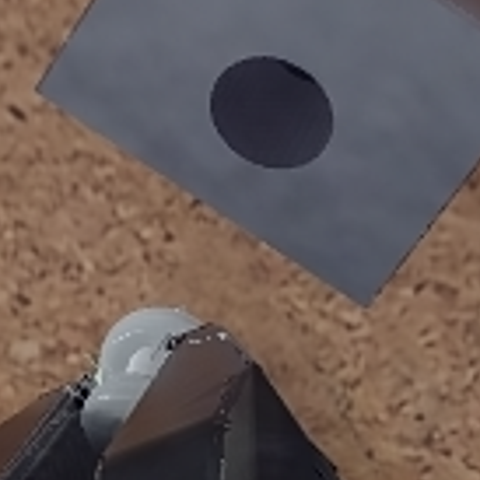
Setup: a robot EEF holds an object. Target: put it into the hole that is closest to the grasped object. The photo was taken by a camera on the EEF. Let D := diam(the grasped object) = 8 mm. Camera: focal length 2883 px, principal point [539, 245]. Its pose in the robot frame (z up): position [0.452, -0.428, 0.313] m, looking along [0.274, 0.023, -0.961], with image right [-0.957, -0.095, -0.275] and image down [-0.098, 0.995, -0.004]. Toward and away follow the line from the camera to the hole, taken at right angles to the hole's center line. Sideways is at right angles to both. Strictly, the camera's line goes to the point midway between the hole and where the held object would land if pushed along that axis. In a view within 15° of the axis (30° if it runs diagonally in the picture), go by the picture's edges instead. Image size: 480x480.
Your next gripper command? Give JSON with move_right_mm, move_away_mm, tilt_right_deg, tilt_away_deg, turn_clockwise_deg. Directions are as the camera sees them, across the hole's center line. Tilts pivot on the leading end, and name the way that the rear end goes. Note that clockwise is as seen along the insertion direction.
{"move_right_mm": -1.4, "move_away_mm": 0.8, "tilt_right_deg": -3, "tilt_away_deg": 17, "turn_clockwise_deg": 0}
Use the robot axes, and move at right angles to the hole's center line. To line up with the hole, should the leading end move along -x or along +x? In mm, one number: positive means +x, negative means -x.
1.7
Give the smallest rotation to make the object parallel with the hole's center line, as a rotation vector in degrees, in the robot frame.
[-13, 9, -7]
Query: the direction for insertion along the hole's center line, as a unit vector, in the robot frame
[0.09, -0.51, -0.86]
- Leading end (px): [183, 305]
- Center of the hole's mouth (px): [271, 113]
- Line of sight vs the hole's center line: 33°
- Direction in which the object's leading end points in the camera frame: [0.01, -0.31, 0.95]
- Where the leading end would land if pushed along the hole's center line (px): [292, 115]
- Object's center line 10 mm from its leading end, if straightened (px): [138, 383]
